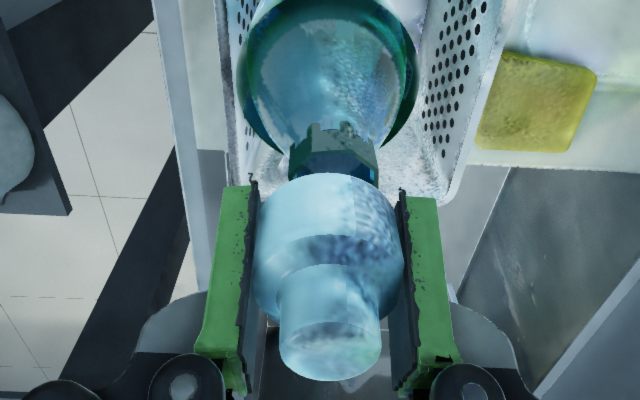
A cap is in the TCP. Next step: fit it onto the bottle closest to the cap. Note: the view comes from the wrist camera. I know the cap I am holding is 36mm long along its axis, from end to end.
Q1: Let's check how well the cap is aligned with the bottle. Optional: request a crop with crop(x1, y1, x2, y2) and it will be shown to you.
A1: crop(140, 40, 500, 400)
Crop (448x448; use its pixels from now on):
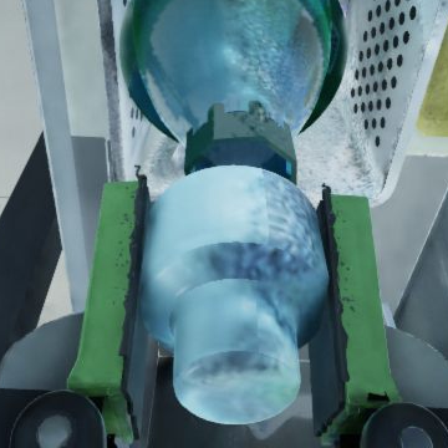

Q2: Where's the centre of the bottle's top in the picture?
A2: (241, 184)

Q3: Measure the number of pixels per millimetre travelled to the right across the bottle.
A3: 4.0

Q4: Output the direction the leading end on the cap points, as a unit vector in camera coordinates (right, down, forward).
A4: [-0.01, -0.61, 0.79]

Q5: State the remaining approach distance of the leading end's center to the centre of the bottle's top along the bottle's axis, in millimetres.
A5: 25.3 mm

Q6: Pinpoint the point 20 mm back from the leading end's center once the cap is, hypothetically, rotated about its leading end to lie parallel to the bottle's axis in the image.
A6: (234, 312)

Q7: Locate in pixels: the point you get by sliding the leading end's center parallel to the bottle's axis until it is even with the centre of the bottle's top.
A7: (229, 161)

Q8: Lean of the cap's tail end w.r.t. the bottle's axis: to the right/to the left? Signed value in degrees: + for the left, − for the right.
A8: 0

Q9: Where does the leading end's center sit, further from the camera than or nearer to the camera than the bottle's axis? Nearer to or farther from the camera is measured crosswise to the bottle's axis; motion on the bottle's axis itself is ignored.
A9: Nearer

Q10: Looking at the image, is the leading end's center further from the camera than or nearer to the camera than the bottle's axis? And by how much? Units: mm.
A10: 7.0 mm nearer
